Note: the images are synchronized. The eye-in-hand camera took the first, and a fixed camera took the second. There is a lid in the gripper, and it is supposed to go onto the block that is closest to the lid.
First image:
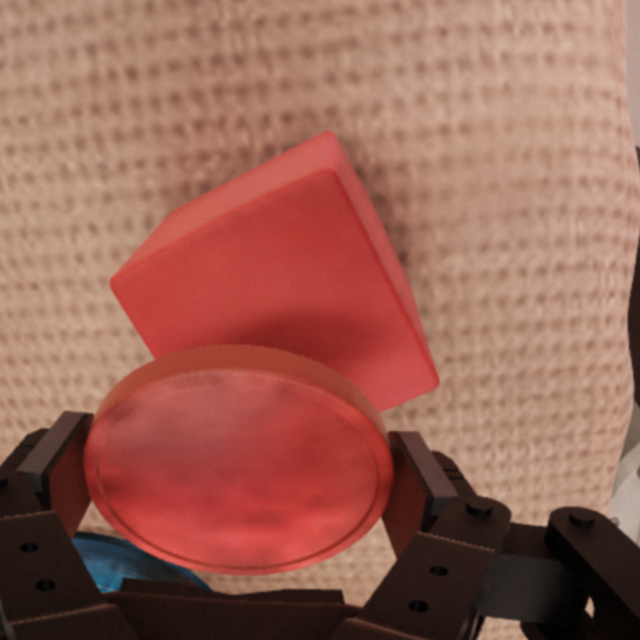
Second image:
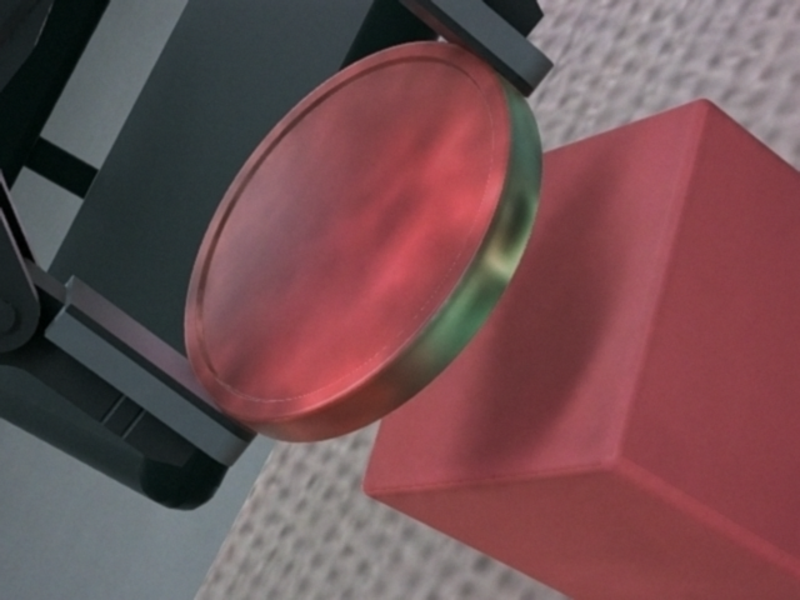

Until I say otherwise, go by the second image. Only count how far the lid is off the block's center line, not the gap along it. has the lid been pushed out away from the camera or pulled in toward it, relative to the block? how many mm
pulled in toward the camera, 14 mm

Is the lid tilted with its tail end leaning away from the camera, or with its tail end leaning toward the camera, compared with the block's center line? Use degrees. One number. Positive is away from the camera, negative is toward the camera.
-9

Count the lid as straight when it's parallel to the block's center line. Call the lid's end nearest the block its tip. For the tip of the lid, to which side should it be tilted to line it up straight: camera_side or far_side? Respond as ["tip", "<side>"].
["tip", "camera_side"]

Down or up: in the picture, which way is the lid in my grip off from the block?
down

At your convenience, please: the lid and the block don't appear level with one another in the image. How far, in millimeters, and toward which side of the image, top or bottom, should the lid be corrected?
Toward the top, 5 mm

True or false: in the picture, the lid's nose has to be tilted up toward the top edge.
True

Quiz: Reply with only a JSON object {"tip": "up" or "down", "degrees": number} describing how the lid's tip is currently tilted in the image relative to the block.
{"tip": "down", "degrees": 5}
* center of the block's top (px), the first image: (274, 337)
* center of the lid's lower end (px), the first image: (238, 464)
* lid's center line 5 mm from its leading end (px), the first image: (237, 480)
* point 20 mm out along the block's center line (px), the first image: (267, 373)
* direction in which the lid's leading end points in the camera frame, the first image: [0.01, -0.49, 0.87]
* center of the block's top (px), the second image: (520, 303)
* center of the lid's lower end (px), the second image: (370, 248)
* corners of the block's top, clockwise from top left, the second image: (450, 179), (707, 90), (611, 465), (351, 495)
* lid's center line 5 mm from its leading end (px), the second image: (350, 233)
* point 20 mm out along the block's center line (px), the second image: (438, 253)
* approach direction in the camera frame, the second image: [0.76, 0.45, 0.47]
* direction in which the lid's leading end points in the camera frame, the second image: [0.65, 0.47, 0.60]
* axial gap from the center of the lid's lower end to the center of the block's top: 39 mm
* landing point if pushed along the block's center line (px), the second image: (541, 350)
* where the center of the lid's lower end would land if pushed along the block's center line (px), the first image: (257, 380)
